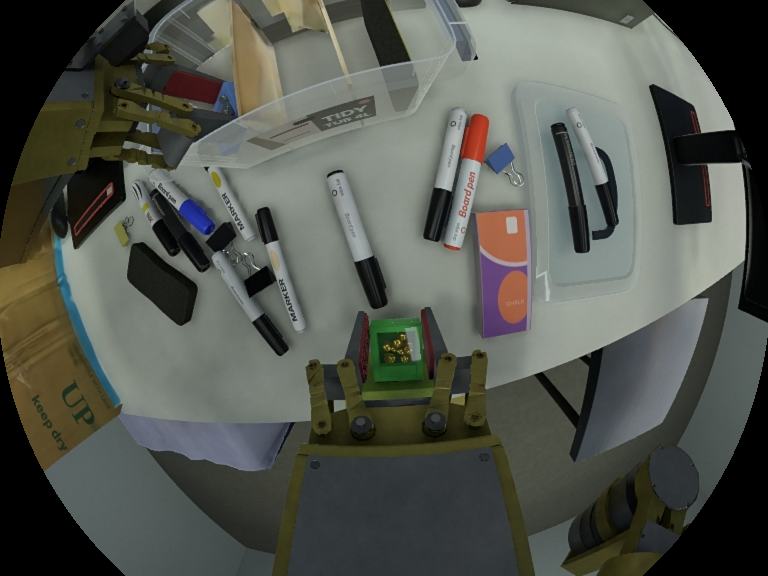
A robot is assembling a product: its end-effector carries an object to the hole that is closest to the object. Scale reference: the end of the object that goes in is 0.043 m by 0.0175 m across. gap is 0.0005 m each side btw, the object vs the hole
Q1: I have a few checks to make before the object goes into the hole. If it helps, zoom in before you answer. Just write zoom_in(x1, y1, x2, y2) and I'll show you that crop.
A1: zoom_in(340, 290, 440, 390)
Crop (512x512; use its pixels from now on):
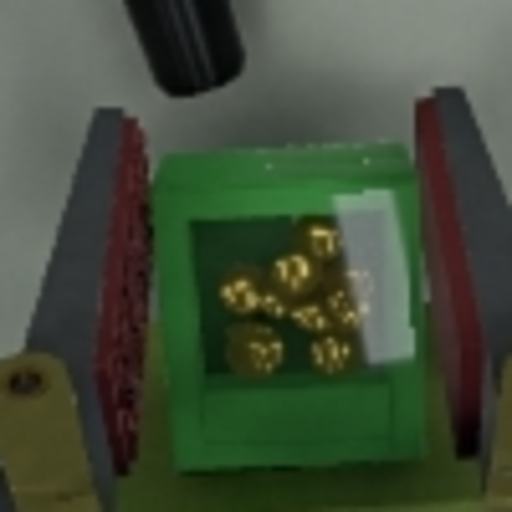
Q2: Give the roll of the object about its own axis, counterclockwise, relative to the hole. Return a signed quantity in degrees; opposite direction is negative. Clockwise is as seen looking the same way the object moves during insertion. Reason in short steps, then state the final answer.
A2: Across its leading end, its midline runs from [178, 446] to [420, 435]
Matched to the hole, that would run from [178, 447] to [420, 435]
So it's rolled about 1° clockwise
Answer: -1
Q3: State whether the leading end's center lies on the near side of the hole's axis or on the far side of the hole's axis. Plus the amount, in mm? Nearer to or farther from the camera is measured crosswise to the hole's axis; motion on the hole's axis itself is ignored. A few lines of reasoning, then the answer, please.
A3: Leading end at [299, 442], hole at [300, 439]
Gap along the axis ≈ 0.9 mm
Pushed straight in, it lands at [299, 446]
Its miss has a component of 7.0 px to the near side
Scale that way ≈ 3.07 px/mm
Offset = 7.0 / 3.07 = 2.3 mm
Answer: near side, 2.3 mm
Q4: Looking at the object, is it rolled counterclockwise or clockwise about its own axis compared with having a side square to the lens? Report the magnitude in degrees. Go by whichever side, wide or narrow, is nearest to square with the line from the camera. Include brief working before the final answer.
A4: Across its leading end, its midline runs from [178, 446] to [420, 435]
Square to the camera, that would run from [178, 448] to [420, 434]
So it's rolled about 1° clockwise
Answer: clockwise, 1°
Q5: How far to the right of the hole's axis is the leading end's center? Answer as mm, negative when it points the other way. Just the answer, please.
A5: -0.3
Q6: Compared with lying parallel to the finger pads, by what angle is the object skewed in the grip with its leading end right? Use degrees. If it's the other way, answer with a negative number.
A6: 0
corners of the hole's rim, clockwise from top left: [181, 418], [418, 402], [428, 458], [174, 475]
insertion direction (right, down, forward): [0.09, 0.96, 0.25]
